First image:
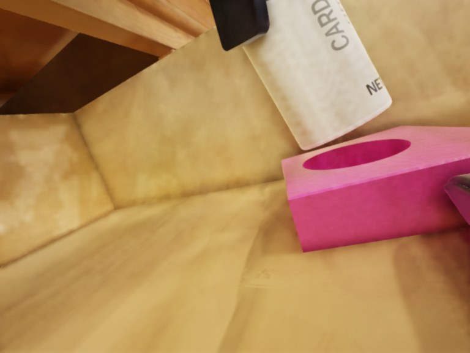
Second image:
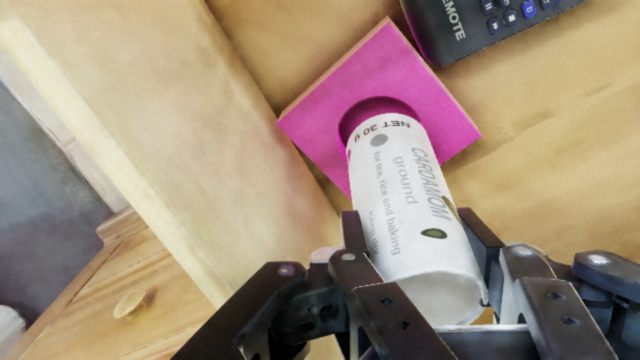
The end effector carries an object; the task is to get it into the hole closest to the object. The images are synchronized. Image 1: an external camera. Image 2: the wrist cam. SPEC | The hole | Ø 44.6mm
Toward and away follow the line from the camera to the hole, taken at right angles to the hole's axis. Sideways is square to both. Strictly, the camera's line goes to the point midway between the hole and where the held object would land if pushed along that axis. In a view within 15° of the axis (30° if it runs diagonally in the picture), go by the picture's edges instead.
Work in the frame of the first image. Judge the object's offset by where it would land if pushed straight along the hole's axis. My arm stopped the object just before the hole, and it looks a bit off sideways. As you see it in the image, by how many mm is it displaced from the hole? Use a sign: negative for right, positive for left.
+0.8 mm
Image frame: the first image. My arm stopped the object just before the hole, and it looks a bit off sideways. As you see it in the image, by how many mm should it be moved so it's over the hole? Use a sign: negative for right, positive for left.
-0.8 mm
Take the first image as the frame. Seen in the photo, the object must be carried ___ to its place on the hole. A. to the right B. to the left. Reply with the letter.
A
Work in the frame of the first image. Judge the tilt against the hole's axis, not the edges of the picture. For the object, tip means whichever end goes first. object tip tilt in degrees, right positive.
14
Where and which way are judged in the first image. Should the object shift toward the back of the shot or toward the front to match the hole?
Toward the back
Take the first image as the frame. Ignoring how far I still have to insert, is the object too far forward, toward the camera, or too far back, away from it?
It's too far forward.
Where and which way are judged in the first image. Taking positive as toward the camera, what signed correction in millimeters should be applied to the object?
-3.2 mm
